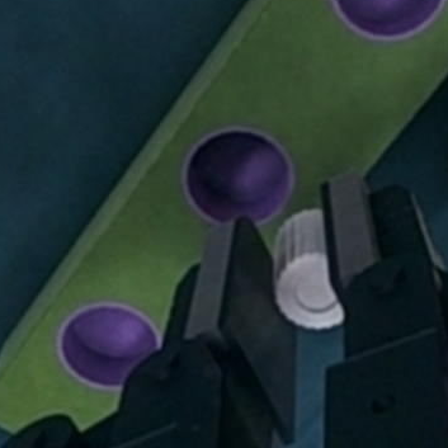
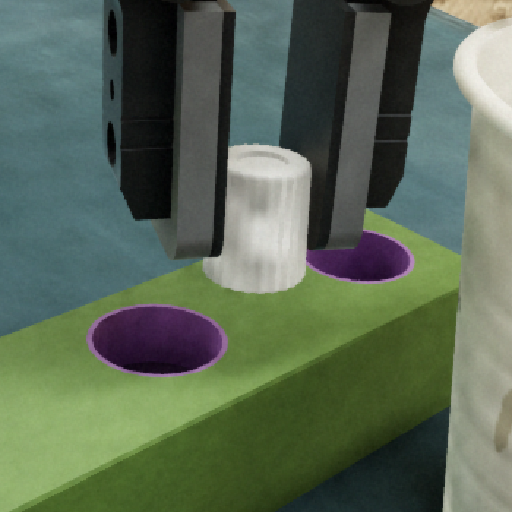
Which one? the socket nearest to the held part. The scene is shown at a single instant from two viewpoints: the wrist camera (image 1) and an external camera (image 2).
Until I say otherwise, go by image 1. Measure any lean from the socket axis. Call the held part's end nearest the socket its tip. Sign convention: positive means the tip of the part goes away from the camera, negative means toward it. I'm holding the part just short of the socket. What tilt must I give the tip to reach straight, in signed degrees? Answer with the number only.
-3.8
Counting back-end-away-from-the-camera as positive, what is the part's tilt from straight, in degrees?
-3.8 degrees
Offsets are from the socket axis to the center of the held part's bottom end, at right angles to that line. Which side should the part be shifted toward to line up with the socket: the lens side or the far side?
the lens side
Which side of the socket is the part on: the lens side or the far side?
the far side
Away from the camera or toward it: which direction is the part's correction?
Toward the camera.
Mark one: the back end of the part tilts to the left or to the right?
left
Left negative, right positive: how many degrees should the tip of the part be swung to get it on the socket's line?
-1.6°
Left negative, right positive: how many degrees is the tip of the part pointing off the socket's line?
1.6°
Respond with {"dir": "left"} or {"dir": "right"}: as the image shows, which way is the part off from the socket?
{"dir": "right"}
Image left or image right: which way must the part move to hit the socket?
Image left
